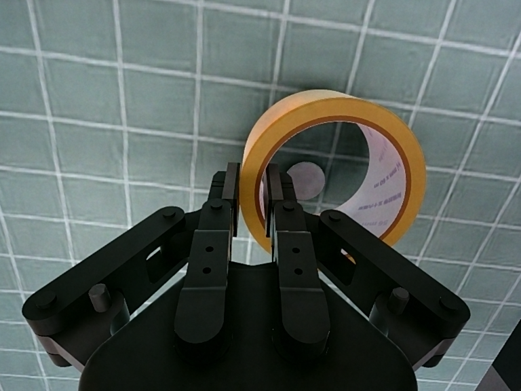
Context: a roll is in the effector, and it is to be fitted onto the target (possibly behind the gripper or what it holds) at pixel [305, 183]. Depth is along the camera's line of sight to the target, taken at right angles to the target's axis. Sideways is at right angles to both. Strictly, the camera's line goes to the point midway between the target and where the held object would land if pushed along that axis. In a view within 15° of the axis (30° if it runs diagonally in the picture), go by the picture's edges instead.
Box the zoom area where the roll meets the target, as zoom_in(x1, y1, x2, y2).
zoom_in(170, 30, 410, 270)
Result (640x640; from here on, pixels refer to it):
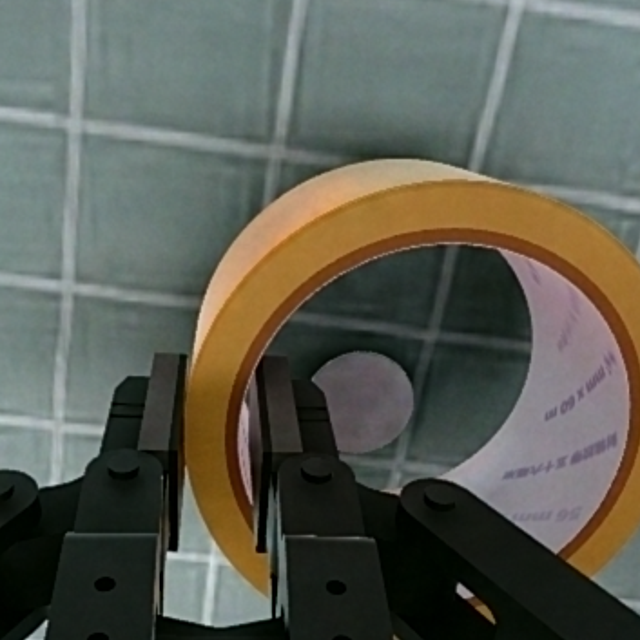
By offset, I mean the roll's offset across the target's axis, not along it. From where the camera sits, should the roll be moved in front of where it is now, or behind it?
behind
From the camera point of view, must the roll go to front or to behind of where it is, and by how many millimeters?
To behind, 12 mm
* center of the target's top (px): (360, 408)
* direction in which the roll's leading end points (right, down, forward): [-0.01, -0.38, 0.92]
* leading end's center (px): (384, 357)
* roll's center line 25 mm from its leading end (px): (403, 390)
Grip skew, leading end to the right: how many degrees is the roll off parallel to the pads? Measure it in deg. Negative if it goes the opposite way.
1
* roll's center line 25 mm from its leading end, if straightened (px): (404, 397)
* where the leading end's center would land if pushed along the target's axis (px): (382, 353)
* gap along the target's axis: 3 mm
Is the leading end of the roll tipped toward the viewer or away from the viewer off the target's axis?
away
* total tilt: 4 degrees
